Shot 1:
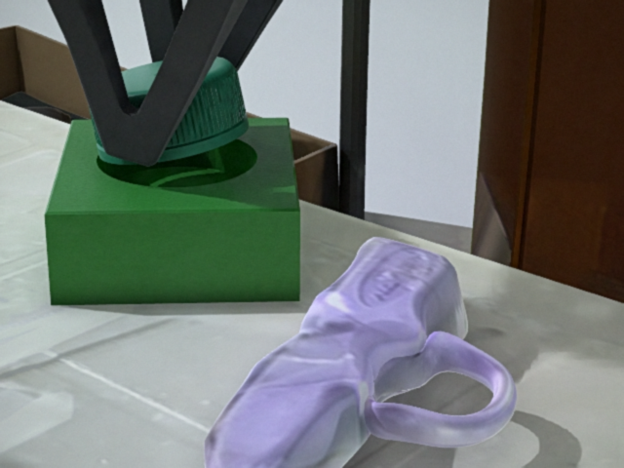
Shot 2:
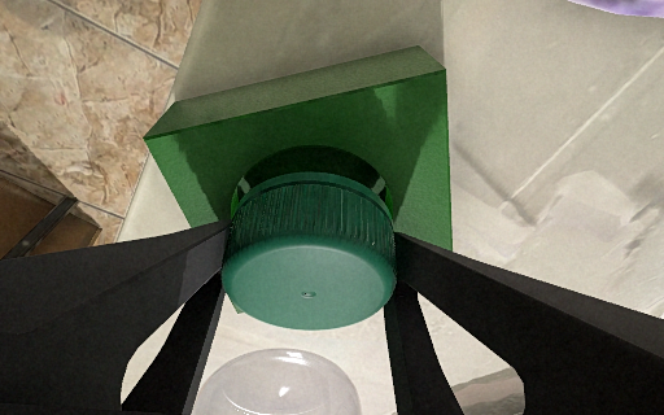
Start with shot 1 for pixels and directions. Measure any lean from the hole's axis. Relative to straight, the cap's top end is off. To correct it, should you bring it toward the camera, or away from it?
toward

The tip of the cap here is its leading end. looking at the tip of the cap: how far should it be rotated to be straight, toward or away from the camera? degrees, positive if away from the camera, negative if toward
+6°

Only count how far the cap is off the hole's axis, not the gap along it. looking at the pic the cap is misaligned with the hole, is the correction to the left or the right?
to the right

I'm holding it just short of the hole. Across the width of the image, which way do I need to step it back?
To the right.

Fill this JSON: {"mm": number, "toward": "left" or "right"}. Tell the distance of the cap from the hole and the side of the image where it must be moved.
{"mm": 0.7, "toward": "right"}

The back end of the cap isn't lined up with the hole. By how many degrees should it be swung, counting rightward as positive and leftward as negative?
+10°
